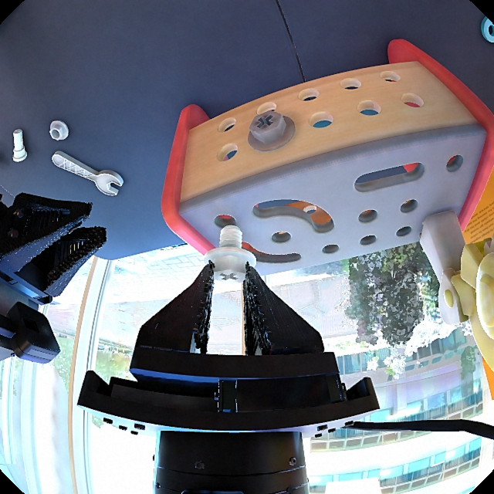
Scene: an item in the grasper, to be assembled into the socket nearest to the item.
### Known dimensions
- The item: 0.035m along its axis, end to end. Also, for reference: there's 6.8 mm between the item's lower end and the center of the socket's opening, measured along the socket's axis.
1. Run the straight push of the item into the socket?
No. Shift the item 4.5 mm to the left and 0.6 mm toward the viewer. Then slide it straight in.
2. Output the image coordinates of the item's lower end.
(230, 230)
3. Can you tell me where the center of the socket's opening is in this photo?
(224, 221)
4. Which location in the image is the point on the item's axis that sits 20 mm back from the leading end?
(229, 255)
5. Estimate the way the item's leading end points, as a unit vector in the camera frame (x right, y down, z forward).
[0.01, -0.86, 0.51]
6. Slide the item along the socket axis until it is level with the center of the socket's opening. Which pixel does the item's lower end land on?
(231, 222)
